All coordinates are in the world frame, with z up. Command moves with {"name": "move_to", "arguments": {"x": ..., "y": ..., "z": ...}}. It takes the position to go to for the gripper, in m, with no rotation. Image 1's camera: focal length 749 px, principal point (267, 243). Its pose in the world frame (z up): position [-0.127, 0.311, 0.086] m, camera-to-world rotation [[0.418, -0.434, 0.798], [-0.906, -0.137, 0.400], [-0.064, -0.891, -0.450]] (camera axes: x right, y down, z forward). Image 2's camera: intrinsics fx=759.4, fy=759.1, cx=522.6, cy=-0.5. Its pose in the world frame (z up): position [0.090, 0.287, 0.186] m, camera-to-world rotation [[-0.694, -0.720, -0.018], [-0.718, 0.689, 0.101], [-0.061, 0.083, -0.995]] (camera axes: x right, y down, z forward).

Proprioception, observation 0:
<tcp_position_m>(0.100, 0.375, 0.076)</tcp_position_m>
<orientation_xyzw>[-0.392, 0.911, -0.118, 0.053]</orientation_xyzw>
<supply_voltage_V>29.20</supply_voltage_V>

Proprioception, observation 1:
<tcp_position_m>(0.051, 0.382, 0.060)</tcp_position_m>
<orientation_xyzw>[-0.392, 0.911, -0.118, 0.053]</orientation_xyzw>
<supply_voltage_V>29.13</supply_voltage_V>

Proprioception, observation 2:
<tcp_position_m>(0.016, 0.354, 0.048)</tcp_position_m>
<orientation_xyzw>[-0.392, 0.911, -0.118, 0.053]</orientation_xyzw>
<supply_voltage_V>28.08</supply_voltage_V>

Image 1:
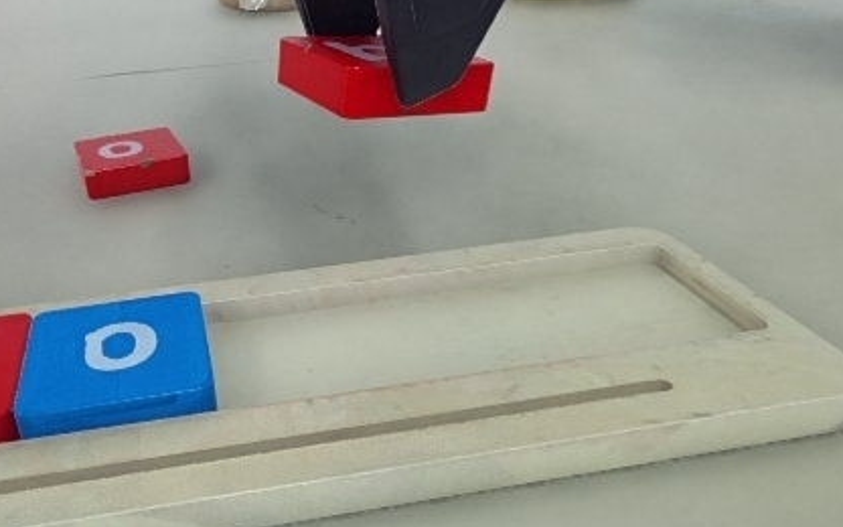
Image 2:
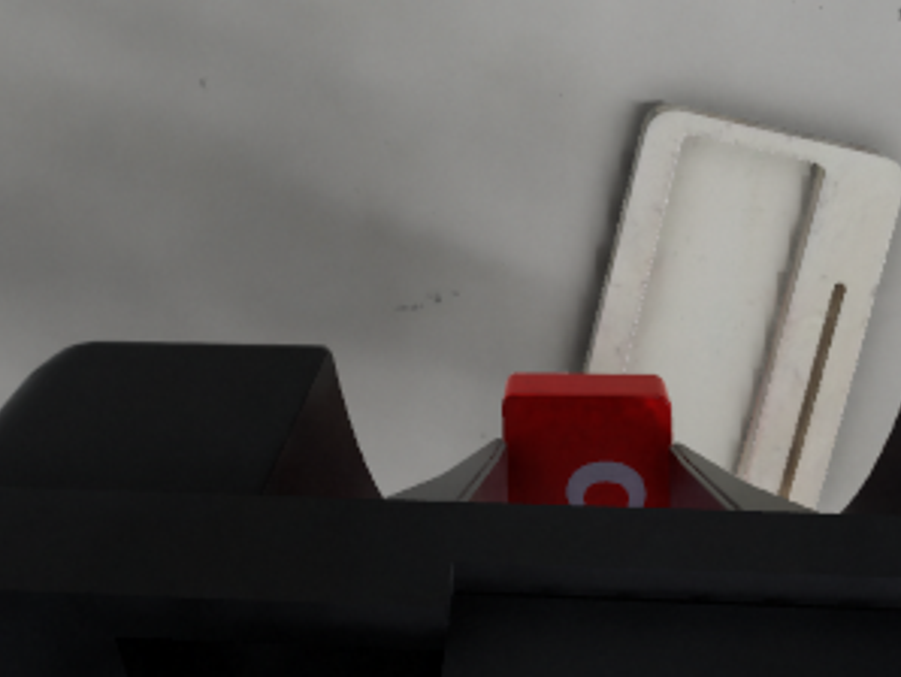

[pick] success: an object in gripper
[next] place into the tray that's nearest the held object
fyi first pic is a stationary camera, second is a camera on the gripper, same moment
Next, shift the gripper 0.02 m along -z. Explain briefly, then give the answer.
Now at (0.016, 0.354, 0.048)
Move by (0.000, 0.000, -0.020)
x: 0.016 + 0.000 = 0.016
y: 0.354 + 0.000 = 0.354
z: 0.048 - 0.020 = 0.028
=> {"name": "move_to", "arguments": {"x": 0.016, "y": 0.354, "z": 0.028}}
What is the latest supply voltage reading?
28.08 V
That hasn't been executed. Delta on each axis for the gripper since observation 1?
(-0.035, -0.028, -0.012)
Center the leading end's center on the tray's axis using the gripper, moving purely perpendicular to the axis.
{"name": "move_to", "arguments": {"x": -0.003, "y": 0.332, "z": 0.048}}
